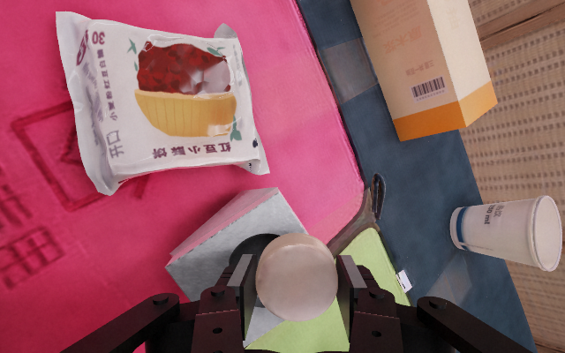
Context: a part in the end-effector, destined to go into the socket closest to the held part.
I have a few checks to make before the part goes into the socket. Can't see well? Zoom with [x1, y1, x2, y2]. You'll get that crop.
[160, 93, 420, 353]
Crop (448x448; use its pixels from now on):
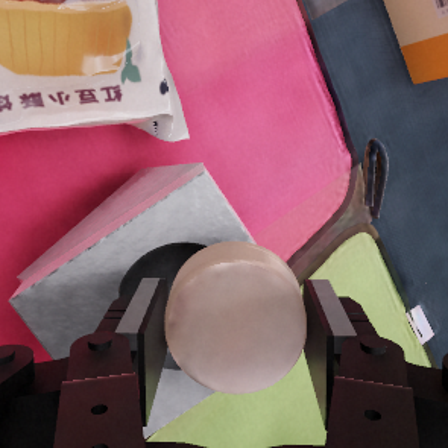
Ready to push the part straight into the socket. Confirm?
Not yet. Swing the part's tail end 7° to the right, pivoting on its leading end. Shift the part 16 mm to the left. Then slide it straight in.
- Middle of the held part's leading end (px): [235, 304]
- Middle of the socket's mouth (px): [182, 307]
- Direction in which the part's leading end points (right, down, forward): [0.06, -0.11, 0.99]
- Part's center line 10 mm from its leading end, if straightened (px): [239, 319]
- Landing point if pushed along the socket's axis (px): [233, 297]
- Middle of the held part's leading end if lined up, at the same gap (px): [183, 314]
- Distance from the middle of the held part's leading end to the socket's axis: 16 mm
